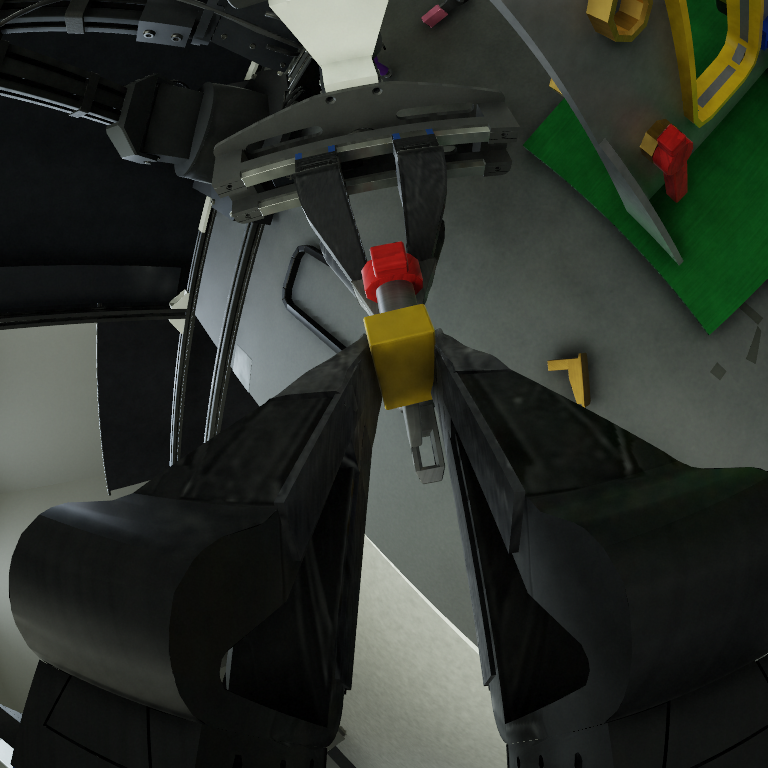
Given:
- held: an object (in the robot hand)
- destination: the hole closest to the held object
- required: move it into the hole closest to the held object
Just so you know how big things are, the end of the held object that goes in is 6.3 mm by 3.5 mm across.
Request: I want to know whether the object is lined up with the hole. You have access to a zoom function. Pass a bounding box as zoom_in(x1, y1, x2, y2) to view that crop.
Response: zoom_in(350, 370, 460, 480)
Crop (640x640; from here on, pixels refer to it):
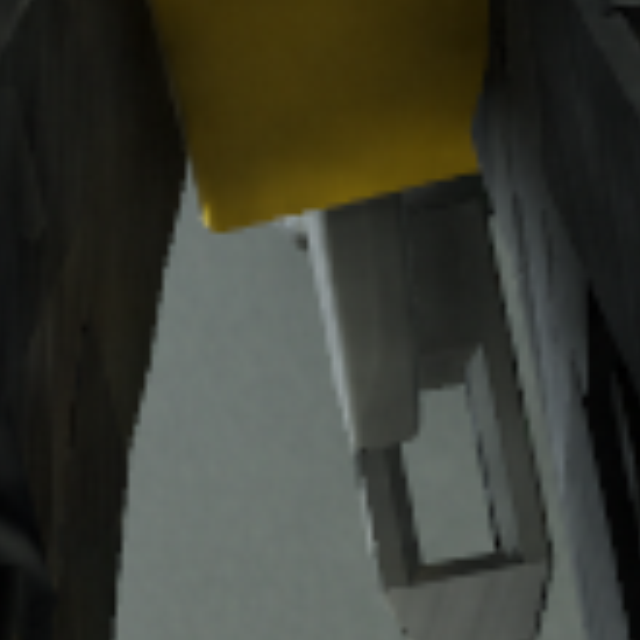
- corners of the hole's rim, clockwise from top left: (382, 374), (471, 357), (508, 554), (418, 571)
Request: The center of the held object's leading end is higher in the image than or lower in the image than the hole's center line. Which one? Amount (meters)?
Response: higher, 0.0022 m
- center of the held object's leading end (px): (380, 413)
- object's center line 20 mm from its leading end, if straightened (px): (370, 357)
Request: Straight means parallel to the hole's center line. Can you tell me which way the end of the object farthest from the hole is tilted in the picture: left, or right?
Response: Left
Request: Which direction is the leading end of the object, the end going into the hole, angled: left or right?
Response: right
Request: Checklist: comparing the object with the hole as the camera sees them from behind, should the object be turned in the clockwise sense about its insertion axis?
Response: Yes
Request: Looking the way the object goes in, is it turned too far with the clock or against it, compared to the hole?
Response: Against it
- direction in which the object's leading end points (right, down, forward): [0.13, 0.57, 0.81]
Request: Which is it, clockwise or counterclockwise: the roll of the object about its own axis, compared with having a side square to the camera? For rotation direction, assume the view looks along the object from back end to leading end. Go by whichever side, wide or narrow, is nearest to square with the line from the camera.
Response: counterclockwise
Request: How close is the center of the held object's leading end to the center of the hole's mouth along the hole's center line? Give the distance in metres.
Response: Unclear when looking along the axis: roughly 0.0010 to 0.0140 m. A side view would settle it.
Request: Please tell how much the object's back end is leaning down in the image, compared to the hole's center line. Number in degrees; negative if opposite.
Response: -20
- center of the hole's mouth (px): (445, 464)
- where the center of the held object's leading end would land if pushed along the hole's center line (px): (381, 421)
